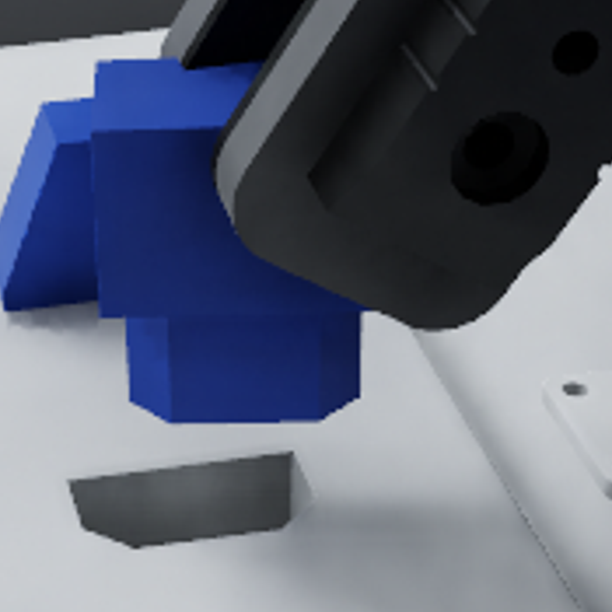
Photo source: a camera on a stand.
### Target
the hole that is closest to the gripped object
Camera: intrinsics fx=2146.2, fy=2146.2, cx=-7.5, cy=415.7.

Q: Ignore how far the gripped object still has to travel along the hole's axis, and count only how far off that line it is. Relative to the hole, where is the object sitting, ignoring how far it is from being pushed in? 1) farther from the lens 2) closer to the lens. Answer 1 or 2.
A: 1
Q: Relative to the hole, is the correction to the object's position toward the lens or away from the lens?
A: Toward the lens
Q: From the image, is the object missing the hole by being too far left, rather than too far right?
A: No
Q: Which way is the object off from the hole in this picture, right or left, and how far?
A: Right, 3.9 mm
